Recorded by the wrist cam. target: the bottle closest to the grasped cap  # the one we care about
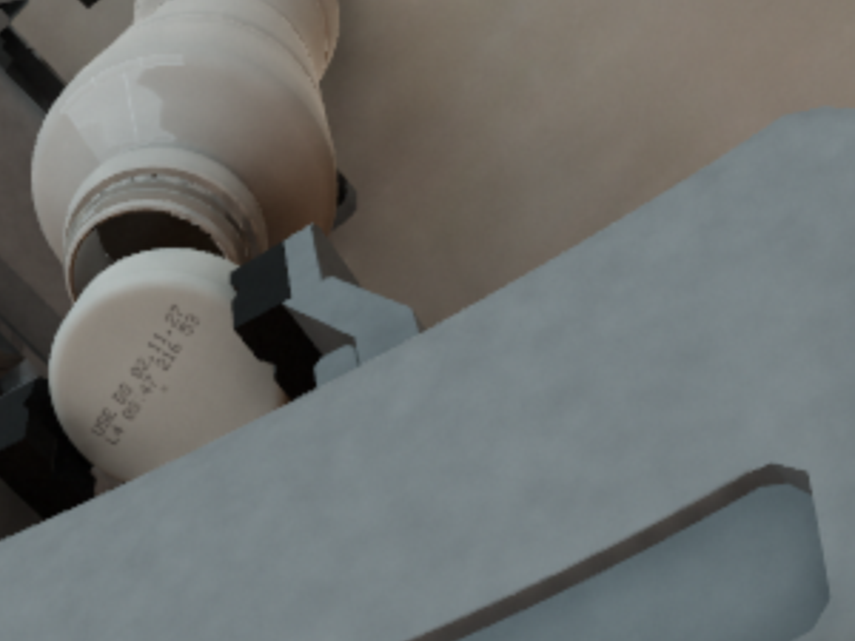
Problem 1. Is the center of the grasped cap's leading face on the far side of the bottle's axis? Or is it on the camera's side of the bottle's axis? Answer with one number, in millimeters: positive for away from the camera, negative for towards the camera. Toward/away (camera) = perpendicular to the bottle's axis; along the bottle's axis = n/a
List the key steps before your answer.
Leading end at [179, 359], bottle at [151, 284]
Gap along the axis ≈ 24.8 mm
Pushed straight on, it lands at [199, 283]
Its miss has a component of 14.0 px towards the camera
Scale that way ≈ 4.66 px/mm
Offset = 14.0 / 4.66 = 3.0 mm
Final answer: -3.0
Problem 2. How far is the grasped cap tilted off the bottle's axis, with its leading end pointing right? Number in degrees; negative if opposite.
4
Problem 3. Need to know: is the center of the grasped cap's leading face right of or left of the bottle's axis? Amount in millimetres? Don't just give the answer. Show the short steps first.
Leading end at [179, 359], bottle at [151, 284]
Gap along the axis ≈ 24.8 mm
Pushed straight on, it lands at [199, 283]
Its miss has a component of 45.3 px right
Scale that way ≈ 5.45 px/mm
Offset = 45.3 / 5.45 = 8.3 mm
Final answer: right, 8.3 mm
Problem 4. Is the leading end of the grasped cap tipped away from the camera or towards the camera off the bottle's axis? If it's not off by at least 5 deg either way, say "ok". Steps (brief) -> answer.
Leading end at [179, 359]
10 mm back along its center line: [168, 383]
If it were straight, that would be at [170, 394]
The difference has a component of 9.0 px towards the camera
At about 5.13 px/mm, that's 9.0 / 5.13 = 1.8 mm
Its back end leans asin(1.8 / 10) = 10° that way, so its leading end points away from the camera
Final answer: away
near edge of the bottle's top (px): [173, 207]
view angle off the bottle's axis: 32 deg
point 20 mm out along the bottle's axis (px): [132, 343]
